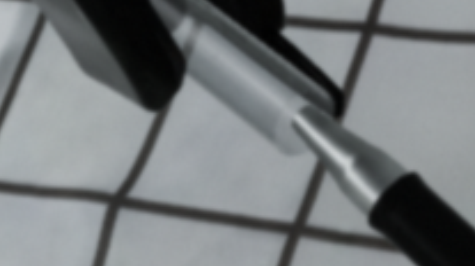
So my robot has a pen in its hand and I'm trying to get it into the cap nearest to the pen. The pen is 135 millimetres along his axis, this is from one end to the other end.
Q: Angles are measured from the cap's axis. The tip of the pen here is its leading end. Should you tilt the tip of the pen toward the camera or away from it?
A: away
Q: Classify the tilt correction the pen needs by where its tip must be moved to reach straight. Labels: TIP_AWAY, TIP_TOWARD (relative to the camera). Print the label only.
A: TIP_AWAY
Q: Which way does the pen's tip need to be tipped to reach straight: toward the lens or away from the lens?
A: Away from the lens, by 18.2°.
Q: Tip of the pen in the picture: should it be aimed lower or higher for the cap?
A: lower
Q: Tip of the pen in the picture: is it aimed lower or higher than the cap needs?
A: higher
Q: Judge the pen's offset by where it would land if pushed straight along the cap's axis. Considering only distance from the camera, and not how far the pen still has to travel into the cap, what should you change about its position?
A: Move it farther from the camera
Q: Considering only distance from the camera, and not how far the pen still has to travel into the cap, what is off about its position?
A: It is too close to the camera
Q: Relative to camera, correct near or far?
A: Far
